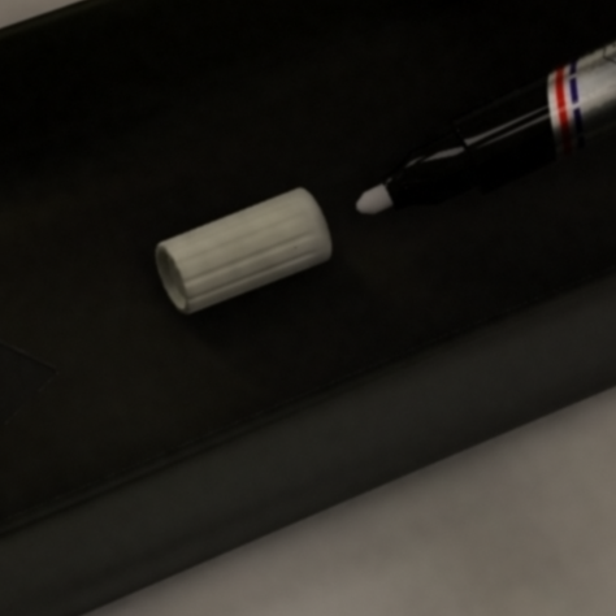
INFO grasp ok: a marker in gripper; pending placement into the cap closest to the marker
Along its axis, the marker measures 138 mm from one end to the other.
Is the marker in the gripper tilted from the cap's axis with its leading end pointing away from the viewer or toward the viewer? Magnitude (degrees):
Away, 15 degrees

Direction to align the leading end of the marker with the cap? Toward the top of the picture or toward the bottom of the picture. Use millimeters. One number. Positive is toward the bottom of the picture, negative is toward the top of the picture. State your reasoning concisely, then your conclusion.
Leading end at (356, 209), cap at (314, 223)
Gap along the axis ≈ 8.2 mm
Pushed straight in, it lands at (315, 225)
Its miss has a component of 1.9 px toward the bottom of the picture
Scale that way ≈ 5.74 px/mm
Offset = 1.9 / 5.74 = 0.3 mm
Answer: -0.3

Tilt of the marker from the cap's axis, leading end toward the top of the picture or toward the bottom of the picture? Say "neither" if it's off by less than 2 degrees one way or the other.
Down
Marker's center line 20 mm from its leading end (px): (458, 160)
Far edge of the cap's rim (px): (304, 227)
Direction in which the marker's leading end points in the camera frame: [-0.90, 0.43, -0.06]
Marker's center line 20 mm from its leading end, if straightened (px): (454, 170)
